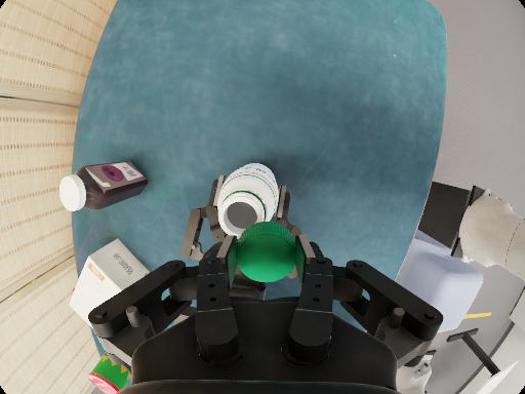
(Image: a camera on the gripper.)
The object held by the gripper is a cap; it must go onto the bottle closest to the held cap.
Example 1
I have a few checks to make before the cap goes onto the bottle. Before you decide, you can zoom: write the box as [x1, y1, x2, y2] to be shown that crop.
[190, 170, 340, 320]
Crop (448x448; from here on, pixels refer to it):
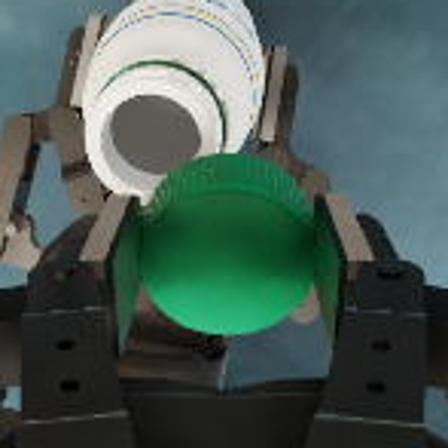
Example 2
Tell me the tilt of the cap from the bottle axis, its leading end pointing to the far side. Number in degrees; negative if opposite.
-6
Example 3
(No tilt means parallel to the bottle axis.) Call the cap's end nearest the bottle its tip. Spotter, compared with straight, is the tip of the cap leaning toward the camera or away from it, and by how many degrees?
Toward the camera, 6°
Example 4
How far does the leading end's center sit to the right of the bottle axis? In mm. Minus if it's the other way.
23
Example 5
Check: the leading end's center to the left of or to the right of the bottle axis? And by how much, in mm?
23 mm right
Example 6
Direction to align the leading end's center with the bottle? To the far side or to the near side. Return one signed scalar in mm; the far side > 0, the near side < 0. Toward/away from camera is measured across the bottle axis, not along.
-14
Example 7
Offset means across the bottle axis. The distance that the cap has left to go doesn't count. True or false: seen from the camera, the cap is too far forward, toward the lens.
False
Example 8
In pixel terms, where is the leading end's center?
[227, 229]
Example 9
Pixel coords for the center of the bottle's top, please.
[150, 144]
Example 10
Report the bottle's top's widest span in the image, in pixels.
134
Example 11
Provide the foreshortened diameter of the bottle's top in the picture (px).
127
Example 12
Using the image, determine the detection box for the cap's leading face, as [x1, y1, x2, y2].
[142, 151, 312, 297]
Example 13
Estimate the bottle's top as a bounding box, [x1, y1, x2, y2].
[85, 77, 217, 206]
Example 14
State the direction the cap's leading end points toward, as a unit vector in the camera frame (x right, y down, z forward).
[0.02, -0.31, 0.95]
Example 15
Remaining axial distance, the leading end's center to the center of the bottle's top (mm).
11 mm
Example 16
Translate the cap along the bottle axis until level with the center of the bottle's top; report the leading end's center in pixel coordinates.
[228, 212]
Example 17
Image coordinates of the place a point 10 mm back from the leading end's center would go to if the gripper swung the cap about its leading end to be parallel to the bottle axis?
[227, 247]
